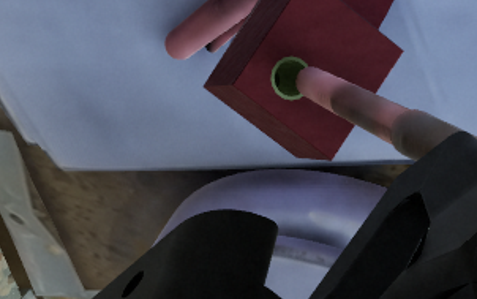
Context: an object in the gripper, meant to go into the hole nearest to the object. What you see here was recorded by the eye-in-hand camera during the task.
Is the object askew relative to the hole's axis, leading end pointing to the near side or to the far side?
far side
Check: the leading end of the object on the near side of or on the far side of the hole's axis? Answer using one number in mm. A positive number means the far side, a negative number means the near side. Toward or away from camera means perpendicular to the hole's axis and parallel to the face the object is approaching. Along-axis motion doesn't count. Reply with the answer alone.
3.1
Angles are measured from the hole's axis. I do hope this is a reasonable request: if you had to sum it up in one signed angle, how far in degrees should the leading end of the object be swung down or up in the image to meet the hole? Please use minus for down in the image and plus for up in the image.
-8°
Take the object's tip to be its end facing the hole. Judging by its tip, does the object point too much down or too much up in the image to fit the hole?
up
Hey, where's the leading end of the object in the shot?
x=309, y=81
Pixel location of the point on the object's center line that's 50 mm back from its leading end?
x=374, y=113
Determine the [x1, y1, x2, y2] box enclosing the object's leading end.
[294, 66, 323, 96]
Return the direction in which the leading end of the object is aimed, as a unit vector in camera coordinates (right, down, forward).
[-0.19, -0.20, 0.96]
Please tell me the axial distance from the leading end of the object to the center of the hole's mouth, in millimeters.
3.0 mm
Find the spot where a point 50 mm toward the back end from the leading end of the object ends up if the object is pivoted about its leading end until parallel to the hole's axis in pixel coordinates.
x=407, y=74
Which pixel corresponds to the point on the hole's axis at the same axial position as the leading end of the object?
x=296, y=77
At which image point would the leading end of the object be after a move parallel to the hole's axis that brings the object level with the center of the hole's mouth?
x=304, y=81
